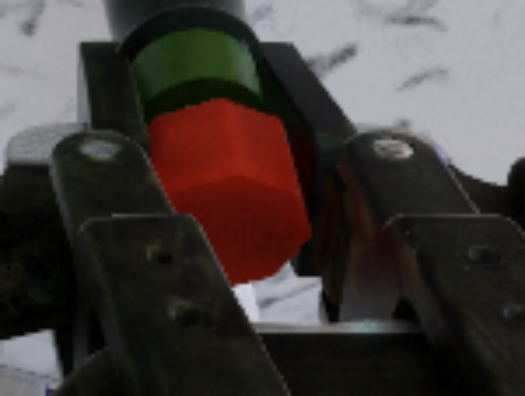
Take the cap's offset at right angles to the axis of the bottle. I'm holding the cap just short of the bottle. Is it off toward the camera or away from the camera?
It's off away from the camera.

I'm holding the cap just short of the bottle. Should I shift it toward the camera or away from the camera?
I should shift it toward the camera.

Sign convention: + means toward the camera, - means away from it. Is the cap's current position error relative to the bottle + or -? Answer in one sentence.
The error is -.
